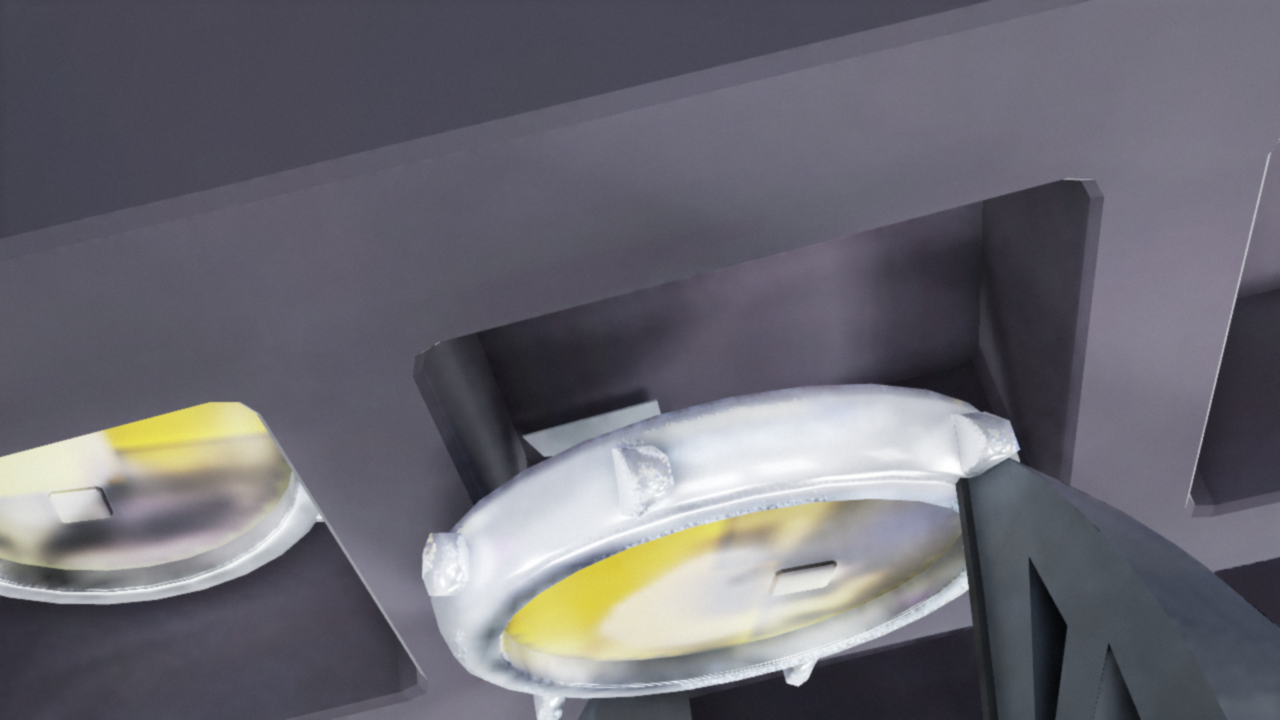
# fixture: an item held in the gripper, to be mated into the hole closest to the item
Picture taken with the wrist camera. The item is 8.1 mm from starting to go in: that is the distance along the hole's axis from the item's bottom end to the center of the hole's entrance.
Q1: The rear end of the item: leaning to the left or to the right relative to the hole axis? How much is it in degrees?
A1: Right, 1°
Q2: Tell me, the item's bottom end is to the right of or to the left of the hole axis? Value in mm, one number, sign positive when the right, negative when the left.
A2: -6.9
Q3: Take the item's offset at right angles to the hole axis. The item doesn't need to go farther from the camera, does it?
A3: Yes, it does.
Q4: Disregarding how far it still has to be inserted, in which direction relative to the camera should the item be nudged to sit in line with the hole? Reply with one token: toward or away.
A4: away
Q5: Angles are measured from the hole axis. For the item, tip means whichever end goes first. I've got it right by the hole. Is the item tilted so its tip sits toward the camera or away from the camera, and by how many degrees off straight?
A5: Tip toward the camera, 11°
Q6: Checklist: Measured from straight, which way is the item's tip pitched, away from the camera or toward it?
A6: The tip is pitched 11° toward the camera.
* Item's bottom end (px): [720, 517]
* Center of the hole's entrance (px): [777, 458]
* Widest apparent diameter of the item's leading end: 584 px
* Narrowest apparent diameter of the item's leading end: 213 px
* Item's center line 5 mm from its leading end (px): [732, 565]
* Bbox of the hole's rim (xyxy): [393, 171, 1098, 660]
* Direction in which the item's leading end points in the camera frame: [-0.20, -0.86, 0.47]
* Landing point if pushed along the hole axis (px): [704, 449]
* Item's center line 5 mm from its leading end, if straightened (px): [730, 561]
